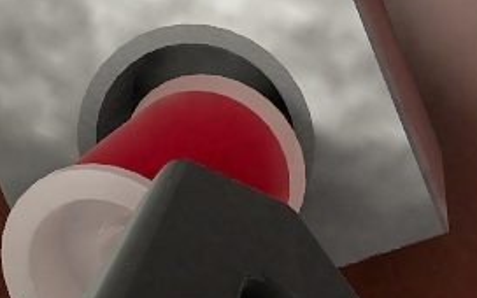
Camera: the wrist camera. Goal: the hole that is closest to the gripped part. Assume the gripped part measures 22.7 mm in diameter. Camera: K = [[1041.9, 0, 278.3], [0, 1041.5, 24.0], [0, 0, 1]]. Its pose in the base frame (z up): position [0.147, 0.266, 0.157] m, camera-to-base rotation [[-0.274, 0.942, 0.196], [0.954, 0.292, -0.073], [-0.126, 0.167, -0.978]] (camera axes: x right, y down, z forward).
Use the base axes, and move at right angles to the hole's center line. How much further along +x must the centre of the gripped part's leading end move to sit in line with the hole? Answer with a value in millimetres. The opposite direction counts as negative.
0.0

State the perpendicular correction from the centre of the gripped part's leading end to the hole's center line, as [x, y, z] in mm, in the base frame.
[0.0, -3.7, 0.0]

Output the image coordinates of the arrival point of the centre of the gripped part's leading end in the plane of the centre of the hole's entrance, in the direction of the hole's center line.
[222, 151]

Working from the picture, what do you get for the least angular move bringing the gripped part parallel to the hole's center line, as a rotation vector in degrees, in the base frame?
[-9, -10, 0]

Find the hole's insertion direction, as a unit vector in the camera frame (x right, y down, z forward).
[0.13, -0.17, 0.98]

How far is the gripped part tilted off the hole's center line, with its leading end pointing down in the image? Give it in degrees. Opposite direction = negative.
-7

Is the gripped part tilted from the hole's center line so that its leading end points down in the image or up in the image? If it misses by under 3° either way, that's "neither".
up

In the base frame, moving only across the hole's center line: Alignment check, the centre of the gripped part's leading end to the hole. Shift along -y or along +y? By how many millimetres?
-y, 3.7 mm

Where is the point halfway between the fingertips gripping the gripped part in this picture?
[165, 258]

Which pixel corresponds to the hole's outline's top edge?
[193, 42]

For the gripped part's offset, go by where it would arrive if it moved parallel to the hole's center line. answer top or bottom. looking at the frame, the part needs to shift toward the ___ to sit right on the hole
top

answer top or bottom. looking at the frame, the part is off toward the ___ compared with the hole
bottom

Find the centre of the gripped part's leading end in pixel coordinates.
[215, 163]

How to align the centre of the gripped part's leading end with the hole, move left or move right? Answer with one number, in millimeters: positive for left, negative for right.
3.5

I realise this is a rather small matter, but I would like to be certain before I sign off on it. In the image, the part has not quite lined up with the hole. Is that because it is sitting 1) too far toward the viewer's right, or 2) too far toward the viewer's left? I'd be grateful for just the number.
1

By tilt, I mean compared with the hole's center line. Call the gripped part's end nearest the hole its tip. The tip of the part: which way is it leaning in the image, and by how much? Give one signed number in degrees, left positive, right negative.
-11°

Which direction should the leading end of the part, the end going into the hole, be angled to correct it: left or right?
left

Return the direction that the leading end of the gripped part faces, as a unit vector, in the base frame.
[-0.17, 0.15, -0.97]

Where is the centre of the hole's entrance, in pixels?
[194, 142]
